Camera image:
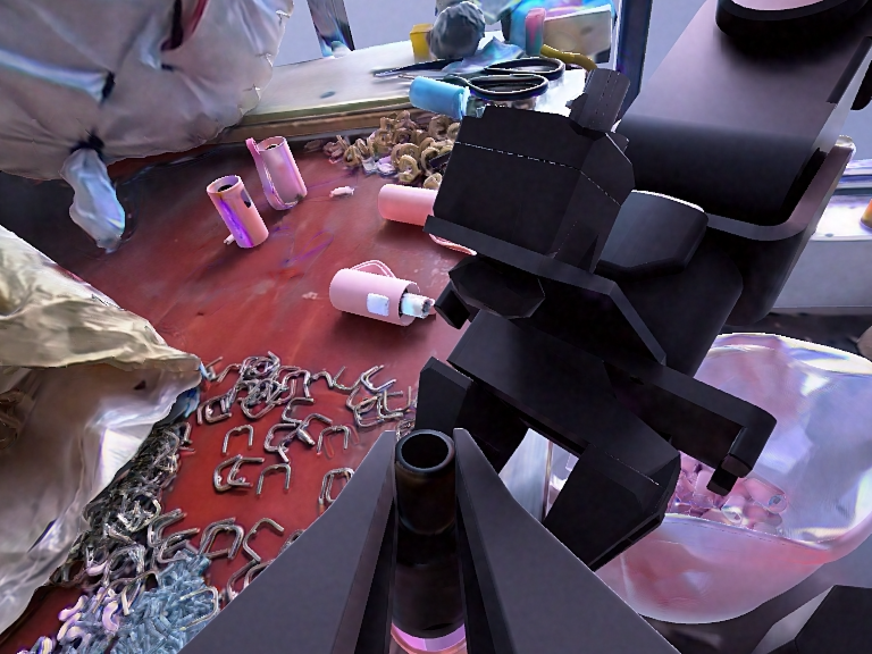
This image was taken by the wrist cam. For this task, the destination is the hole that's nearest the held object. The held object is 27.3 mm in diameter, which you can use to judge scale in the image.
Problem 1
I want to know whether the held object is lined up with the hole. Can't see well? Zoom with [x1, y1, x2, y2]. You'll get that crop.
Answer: [230, 324, 560, 654]
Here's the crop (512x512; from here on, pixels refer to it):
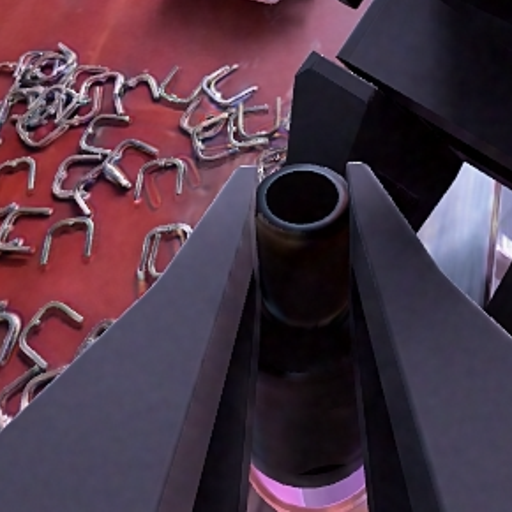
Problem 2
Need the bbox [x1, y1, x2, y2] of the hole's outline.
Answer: [243, 337, 391, 506]
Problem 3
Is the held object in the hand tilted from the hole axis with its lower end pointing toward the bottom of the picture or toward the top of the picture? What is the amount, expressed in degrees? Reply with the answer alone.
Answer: down, 15°
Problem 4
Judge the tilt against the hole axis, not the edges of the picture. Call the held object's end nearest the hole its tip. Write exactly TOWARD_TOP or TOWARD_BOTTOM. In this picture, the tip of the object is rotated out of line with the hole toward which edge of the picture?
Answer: TOWARD_BOTTOM
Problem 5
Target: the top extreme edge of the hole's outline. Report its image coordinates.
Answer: [316, 336]
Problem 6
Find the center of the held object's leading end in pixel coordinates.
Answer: [309, 407]
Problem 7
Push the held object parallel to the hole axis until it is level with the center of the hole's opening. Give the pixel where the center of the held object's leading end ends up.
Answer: [314, 415]
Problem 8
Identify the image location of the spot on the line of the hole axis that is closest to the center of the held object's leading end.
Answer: [311, 407]
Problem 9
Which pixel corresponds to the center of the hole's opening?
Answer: [316, 415]
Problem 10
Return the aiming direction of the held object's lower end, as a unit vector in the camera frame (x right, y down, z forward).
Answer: [0.01, 0.86, 0.51]
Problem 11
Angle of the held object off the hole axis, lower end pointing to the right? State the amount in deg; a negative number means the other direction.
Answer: -9
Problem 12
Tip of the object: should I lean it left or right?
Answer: Right.
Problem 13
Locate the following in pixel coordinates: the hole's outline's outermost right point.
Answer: [391, 411]
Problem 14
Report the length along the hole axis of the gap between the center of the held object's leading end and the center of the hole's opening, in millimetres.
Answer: 5.1 mm
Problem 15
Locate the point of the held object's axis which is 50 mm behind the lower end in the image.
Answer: [302, 209]
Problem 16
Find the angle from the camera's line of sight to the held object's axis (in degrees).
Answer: 30°
